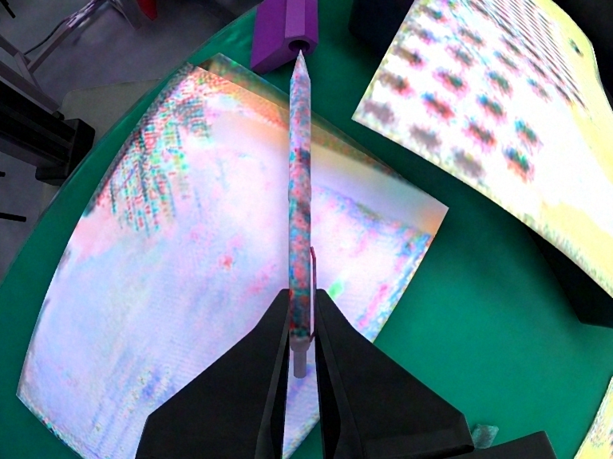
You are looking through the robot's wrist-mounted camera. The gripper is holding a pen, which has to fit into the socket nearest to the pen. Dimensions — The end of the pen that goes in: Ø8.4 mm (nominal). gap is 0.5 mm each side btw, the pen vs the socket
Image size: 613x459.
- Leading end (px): [300, 50]
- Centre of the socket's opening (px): [299, 46]
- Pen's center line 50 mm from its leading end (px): [300, 158]
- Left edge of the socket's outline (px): [288, 46]
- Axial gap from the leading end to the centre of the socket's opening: 2.6 mm
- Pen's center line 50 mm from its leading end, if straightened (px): [299, 155]

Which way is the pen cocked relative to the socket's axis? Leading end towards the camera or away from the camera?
Towards

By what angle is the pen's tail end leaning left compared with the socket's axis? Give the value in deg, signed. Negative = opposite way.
-0.6
